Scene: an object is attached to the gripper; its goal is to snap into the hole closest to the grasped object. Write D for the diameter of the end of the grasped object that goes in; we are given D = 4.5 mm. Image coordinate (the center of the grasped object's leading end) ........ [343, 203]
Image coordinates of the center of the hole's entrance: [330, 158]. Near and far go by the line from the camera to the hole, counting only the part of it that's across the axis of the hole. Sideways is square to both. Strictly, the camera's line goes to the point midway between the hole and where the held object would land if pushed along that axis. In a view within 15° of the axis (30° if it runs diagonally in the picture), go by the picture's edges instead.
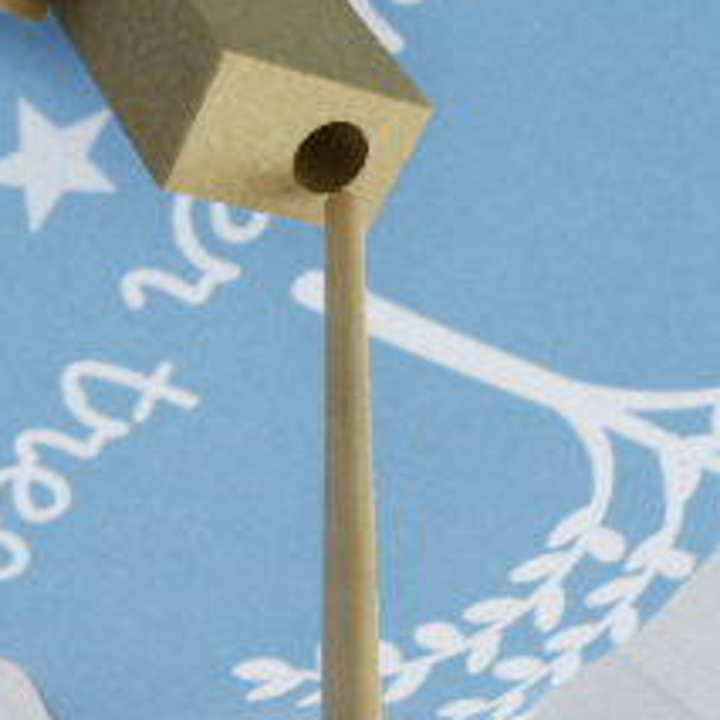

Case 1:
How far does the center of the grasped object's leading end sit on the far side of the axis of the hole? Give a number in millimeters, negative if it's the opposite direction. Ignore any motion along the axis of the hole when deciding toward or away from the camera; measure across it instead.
2
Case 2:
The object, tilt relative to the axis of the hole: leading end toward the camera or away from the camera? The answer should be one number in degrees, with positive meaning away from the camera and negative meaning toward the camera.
12
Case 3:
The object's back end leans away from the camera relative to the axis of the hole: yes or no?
No
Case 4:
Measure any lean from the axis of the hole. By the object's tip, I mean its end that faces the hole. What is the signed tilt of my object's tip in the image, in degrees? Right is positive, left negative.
20°
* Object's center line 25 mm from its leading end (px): [345, 351]
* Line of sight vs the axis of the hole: 41°
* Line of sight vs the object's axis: 36°
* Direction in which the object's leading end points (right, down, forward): [-0.02, -0.78, 0.63]
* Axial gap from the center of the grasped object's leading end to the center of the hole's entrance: 5 mm
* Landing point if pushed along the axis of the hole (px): [327, 180]
